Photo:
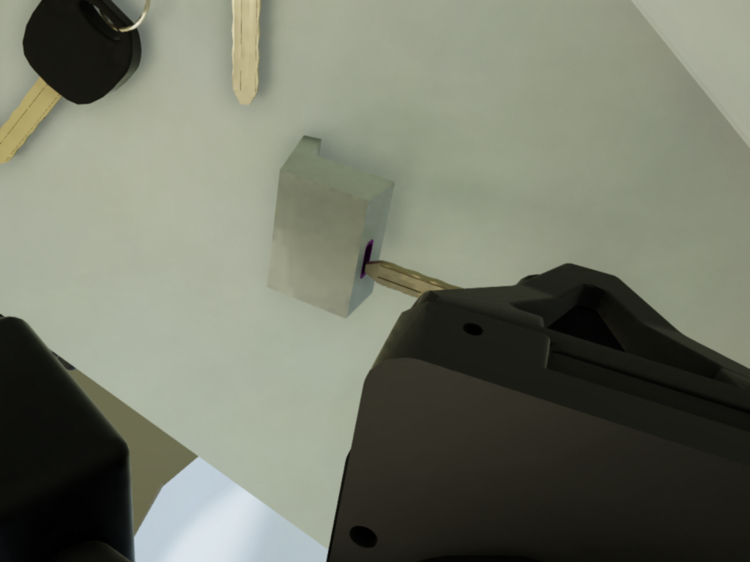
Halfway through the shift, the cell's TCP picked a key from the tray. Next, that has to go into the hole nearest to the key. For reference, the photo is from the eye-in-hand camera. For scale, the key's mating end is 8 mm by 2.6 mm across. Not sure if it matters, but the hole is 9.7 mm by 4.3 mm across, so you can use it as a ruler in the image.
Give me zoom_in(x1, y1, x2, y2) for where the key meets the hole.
zoom_in(320, 190, 430, 300)
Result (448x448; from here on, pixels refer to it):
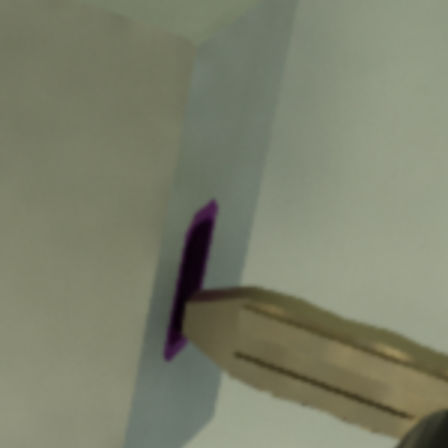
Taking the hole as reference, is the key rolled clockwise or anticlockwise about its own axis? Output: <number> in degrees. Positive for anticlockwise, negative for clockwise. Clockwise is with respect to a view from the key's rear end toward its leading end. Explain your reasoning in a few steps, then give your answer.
Across its leading end, its midline runs from (184, 336) to (191, 288)
Matched to the hole, that would run from (181, 339) to (194, 284)
So it's rolled about 12° anticlockwise
=> 12
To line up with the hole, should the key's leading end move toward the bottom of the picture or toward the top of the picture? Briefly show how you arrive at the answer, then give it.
Leading end at (187, 312), hole at (190, 281)
Gap along the axis ≈ 1.2 mm
Pushed straight in, it lands at (172, 306)
Its miss has a component of 30.1 px toward the bottom of the picture
Scale that way ≈ 14.27 px/mm
Offset = 30.1 / 14.27 = 2.1 mm
=> Up
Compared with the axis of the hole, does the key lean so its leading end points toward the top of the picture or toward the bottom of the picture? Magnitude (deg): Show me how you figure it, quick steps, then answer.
Leading end at (187, 312)
10 mm back along its center line: (320, 360)
If it were straight, that would be at (318, 361)
The difference has a component of 1.5 px toward the top of the picture
At about 14.55 px/mm, that's 1.5 / 14.55 = 0.1 mm
Its rear end leans asin(0.1 / 10) = 1° that way, so its leading end points toward the bottom of the picture
=> 1° down
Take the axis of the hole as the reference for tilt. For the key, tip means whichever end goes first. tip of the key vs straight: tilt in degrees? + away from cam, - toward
-4°
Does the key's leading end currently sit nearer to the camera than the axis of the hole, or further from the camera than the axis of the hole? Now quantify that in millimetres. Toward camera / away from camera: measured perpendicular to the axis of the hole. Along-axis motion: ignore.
1.9 mm nearer
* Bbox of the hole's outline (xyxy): [169, 216, 211, 345]
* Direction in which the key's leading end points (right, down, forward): [-0.92, -0.34, 0.21]
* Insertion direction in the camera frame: [-0.90, -0.34, 0.28]
